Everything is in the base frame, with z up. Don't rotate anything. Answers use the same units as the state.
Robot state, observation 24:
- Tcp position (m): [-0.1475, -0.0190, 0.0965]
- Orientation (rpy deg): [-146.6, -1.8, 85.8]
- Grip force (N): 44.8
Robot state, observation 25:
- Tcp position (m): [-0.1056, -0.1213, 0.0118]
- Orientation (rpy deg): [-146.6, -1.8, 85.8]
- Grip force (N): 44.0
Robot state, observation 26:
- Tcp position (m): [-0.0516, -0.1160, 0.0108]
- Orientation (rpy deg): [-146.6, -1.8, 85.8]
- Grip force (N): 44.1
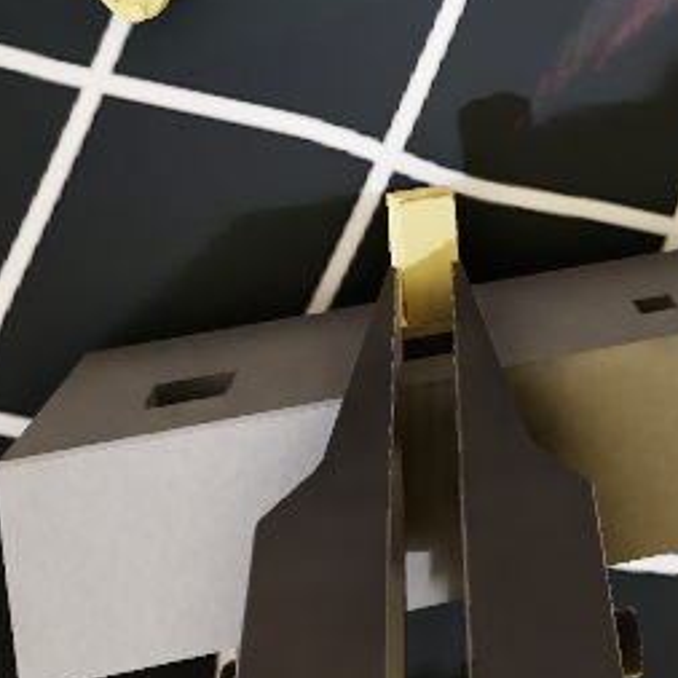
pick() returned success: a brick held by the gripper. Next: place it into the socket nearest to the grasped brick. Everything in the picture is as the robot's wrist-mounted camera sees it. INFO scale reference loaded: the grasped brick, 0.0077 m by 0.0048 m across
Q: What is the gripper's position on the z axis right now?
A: 0.0108 m

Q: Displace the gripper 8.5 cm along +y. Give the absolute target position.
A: [-0.0516, -0.0310, 0.0108]

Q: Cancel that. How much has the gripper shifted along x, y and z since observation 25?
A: [0.0540, 0.0053, -0.0010]
